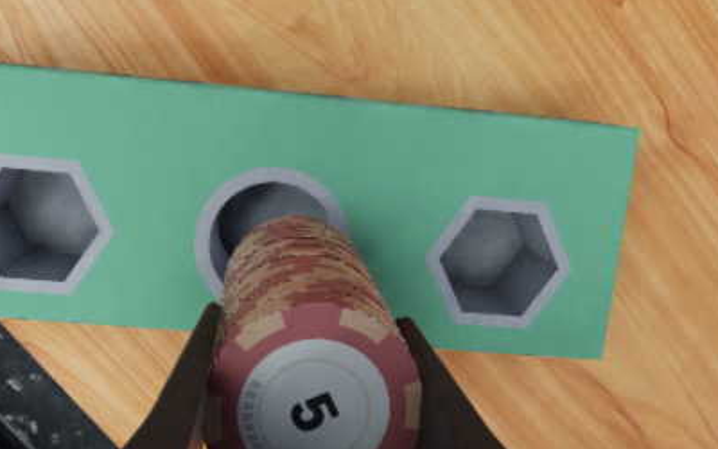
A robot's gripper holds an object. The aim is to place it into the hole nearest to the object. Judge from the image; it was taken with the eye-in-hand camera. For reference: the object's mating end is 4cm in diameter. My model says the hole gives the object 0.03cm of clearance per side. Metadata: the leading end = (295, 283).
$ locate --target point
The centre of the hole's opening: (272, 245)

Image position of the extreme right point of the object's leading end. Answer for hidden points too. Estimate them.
(364, 279)

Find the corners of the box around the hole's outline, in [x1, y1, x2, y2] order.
[209, 182, 335, 306]

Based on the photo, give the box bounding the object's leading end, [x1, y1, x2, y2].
[225, 215, 364, 350]

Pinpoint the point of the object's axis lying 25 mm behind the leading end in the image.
(300, 318)

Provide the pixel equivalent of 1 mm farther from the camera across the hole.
3.1

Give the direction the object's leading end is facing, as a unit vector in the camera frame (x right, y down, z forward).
[-0.07, -0.12, 0.99]

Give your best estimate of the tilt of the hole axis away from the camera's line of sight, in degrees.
16

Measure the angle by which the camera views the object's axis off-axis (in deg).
20

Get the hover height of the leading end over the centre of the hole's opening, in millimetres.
22.2

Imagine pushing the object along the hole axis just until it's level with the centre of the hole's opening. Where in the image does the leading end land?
(293, 259)

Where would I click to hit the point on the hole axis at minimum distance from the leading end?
(272, 267)

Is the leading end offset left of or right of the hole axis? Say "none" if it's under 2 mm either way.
right

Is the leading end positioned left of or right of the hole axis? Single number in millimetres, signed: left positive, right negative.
-6.3

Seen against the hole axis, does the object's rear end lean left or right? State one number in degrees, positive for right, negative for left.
1

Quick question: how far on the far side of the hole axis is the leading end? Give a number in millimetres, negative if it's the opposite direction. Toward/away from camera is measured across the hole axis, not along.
5.2
